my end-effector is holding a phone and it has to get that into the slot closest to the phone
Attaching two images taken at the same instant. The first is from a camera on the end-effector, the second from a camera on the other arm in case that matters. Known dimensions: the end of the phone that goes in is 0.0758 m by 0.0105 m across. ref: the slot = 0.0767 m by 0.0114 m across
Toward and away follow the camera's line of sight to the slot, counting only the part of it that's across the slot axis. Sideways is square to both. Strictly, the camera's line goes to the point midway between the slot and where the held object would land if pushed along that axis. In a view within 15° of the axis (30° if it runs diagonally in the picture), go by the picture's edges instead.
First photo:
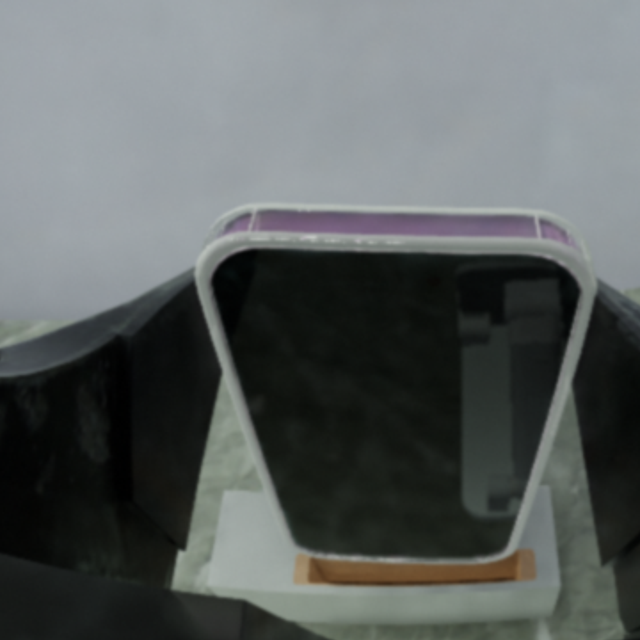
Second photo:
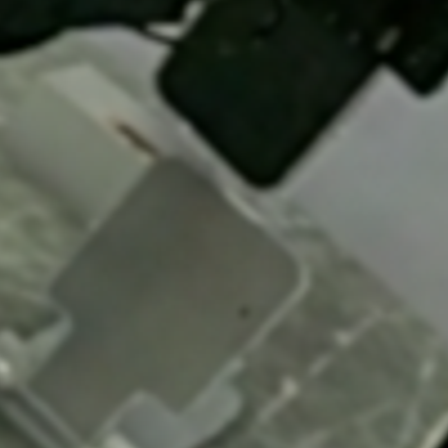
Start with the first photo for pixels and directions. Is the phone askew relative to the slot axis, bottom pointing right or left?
left

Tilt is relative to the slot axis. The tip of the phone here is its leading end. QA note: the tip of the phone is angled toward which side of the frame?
Left

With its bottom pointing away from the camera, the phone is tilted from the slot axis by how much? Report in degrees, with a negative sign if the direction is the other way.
1

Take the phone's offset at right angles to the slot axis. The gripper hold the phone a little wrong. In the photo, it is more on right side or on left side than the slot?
Left side

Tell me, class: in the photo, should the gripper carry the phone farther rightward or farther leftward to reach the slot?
It should carry it farther rightward.

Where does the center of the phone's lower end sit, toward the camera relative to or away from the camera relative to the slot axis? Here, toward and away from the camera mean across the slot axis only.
away

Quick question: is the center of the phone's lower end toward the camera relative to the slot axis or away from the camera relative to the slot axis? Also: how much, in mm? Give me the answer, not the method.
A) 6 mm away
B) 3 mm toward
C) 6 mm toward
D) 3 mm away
D
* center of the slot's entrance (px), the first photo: (413, 570)
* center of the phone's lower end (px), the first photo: (400, 550)
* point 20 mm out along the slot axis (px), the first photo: (408, 551)
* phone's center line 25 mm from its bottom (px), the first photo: (400, 522)
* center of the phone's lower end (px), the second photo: (203, 147)
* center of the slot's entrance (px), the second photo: (187, 181)
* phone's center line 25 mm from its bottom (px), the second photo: (237, 104)
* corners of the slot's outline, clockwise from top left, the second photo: (112, 126), (125, 123), (262, 239), (251, 245)
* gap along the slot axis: 16 mm
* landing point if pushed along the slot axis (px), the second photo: (184, 176)
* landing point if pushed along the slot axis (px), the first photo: (405, 565)

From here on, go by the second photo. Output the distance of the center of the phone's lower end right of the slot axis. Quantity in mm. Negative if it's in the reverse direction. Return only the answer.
-2

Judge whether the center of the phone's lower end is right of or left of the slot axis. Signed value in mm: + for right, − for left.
-2
